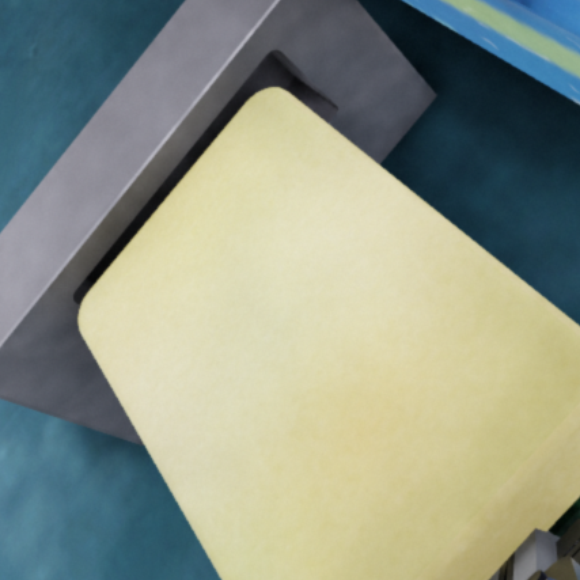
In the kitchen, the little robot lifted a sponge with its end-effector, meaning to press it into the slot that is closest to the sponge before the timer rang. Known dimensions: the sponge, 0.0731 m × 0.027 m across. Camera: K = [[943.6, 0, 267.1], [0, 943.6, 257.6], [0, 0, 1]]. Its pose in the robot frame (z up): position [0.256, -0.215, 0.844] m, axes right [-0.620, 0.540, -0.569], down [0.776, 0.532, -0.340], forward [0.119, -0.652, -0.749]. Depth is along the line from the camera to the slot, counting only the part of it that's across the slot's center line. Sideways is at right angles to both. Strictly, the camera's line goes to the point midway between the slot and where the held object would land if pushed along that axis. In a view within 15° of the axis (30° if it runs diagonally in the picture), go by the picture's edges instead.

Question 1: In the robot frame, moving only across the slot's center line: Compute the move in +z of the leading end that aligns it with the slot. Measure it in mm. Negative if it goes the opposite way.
-1.5

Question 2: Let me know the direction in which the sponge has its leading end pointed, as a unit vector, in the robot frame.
[-0.02, -1.00, -0.09]

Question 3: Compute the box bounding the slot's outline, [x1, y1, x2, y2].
[68, 45, 340, 338]

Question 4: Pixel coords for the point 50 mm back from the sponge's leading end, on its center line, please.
(304, 340)

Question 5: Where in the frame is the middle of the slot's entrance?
(208, 201)

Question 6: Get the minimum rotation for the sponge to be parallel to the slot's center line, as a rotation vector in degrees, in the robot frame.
[-5, 0, 1]

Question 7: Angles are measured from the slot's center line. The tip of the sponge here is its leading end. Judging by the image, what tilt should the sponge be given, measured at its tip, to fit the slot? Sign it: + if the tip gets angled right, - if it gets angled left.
-2°

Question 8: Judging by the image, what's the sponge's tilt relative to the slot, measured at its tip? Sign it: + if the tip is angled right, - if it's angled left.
2°

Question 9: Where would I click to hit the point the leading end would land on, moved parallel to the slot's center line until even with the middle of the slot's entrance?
(193, 213)

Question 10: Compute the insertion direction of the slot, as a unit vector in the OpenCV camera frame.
[-0.54, -0.53, 0.65]

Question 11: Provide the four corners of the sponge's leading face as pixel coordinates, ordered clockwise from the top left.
(255, 84), (321, 142), (152, 341), (74, 302)

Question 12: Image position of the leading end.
(201, 220)

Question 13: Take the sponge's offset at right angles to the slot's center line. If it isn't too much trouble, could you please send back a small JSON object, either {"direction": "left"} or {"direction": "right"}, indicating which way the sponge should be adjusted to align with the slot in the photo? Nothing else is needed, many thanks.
{"direction": "right"}

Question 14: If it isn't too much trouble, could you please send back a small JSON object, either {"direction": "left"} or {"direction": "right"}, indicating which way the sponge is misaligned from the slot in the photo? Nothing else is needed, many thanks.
{"direction": "left"}

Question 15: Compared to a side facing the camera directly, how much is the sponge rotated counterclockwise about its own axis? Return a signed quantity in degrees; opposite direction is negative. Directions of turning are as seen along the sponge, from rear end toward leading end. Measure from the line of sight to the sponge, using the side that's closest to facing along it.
12

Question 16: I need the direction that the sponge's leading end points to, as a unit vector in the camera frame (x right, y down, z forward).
[-0.47, -0.52, 0.72]

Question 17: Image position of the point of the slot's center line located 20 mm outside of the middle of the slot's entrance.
(252, 243)

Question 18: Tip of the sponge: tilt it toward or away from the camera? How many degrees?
Toward, 5°

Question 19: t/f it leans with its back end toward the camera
true

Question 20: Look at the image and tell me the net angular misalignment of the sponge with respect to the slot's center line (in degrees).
6°
